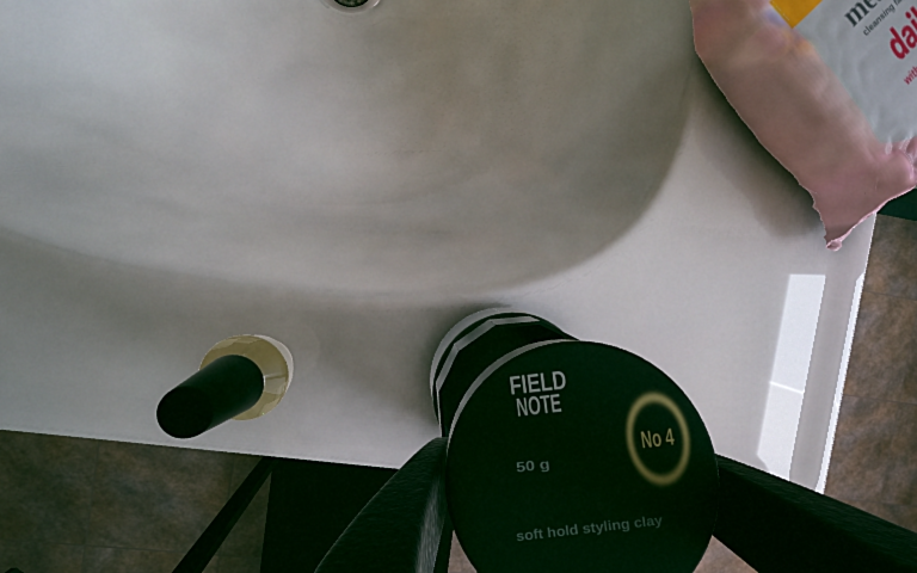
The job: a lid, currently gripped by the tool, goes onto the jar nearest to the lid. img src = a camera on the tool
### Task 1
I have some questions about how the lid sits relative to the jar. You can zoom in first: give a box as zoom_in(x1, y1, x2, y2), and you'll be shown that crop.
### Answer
zoom_in(300, 173, 700, 573)
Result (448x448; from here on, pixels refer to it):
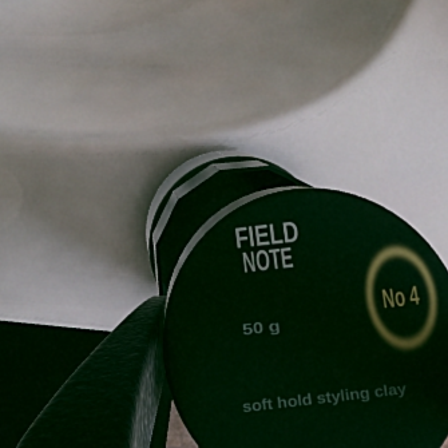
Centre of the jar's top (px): (250, 261)
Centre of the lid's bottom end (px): (296, 318)
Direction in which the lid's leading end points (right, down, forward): [0.00, 0.11, 0.99]
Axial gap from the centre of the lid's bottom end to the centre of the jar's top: 29.7 mm
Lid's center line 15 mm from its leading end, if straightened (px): (318, 346)
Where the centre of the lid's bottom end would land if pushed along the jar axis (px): (264, 278)
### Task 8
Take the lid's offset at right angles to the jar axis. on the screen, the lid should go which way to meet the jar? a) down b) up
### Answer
b
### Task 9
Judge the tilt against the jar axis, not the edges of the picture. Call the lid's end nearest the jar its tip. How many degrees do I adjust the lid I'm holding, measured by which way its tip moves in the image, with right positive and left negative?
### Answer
-6°
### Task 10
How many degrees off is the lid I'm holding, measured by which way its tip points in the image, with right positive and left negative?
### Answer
6°
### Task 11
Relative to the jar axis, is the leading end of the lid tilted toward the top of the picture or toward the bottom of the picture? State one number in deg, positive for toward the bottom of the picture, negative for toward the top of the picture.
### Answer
9
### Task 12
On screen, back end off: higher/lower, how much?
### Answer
Higher, 9°
